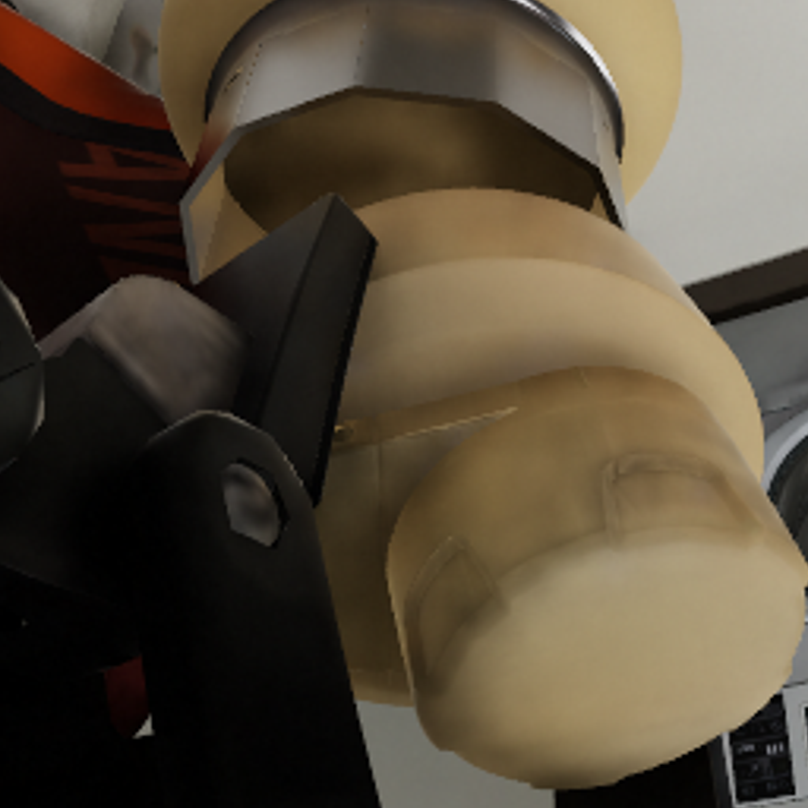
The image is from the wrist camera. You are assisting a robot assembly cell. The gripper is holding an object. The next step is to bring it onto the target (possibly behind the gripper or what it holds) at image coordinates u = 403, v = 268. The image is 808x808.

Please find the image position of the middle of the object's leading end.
(456, 432)
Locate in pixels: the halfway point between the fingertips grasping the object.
(481, 442)
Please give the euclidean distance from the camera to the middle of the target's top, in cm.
12.1 cm
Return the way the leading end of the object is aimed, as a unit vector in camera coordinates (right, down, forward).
[-0.14, -0.41, 0.90]
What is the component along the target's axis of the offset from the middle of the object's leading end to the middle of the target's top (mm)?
20.4
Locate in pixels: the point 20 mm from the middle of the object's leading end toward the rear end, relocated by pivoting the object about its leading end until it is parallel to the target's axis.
(453, 572)
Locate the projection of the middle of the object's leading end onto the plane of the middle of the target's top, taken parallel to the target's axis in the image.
(459, 311)
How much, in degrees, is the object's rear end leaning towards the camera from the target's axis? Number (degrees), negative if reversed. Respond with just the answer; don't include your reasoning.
24
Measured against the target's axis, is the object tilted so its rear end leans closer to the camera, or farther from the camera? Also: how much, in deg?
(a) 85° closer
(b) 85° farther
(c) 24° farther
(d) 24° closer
d
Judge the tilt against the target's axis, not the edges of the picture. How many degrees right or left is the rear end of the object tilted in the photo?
8° right.
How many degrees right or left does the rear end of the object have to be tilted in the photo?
8° left.
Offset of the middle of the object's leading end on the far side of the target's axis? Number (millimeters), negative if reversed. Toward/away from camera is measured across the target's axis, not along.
9.0
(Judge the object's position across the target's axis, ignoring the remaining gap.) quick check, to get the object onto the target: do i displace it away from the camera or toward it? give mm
toward the camera, 9.0 mm
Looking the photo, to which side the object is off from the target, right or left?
Right
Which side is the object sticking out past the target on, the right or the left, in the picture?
right
